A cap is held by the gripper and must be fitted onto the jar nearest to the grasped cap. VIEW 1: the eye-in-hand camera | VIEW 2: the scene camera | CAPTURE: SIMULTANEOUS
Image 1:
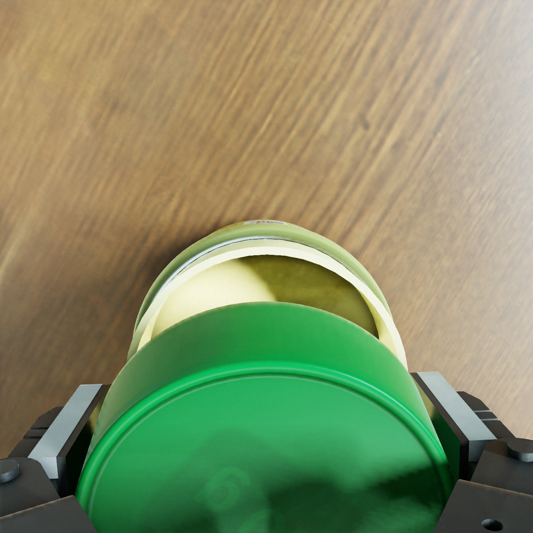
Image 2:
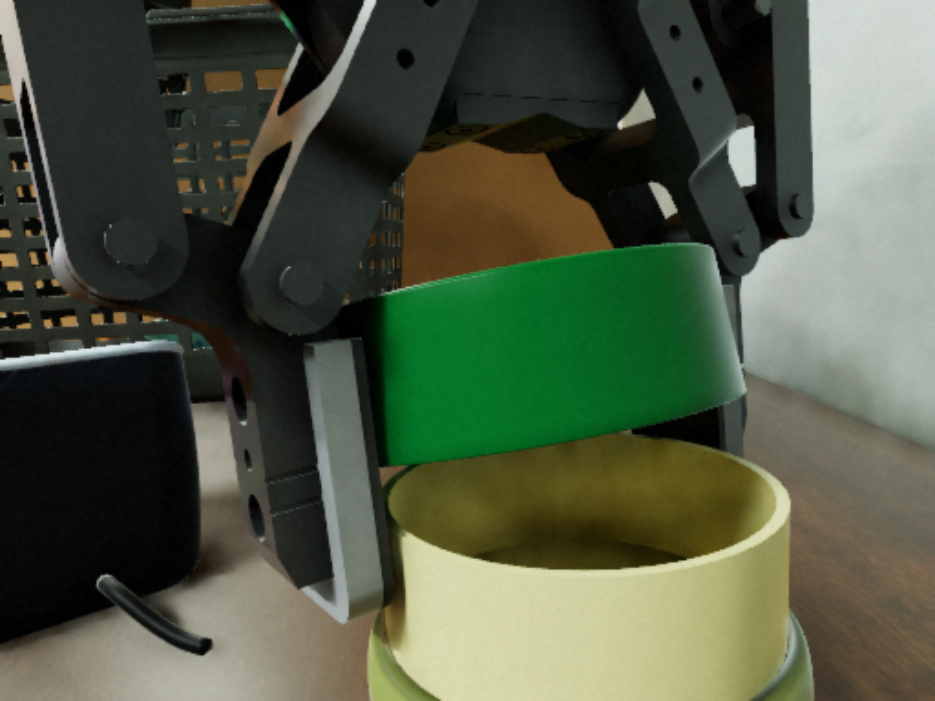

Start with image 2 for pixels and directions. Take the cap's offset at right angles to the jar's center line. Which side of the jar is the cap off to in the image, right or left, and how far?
Left, 6.5 mm

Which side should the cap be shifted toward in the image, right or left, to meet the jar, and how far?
Right, 6.5 mm

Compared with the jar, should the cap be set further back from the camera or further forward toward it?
Further forward

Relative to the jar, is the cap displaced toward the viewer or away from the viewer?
Away from the viewer

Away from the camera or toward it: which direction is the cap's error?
Away from the camera.

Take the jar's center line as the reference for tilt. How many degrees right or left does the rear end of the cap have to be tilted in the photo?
8° right.

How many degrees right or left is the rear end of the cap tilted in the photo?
8° left.

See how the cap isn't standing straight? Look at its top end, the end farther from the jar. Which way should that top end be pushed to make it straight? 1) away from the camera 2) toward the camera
2

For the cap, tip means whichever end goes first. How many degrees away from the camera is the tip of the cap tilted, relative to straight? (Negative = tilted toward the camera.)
-9°

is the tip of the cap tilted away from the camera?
no
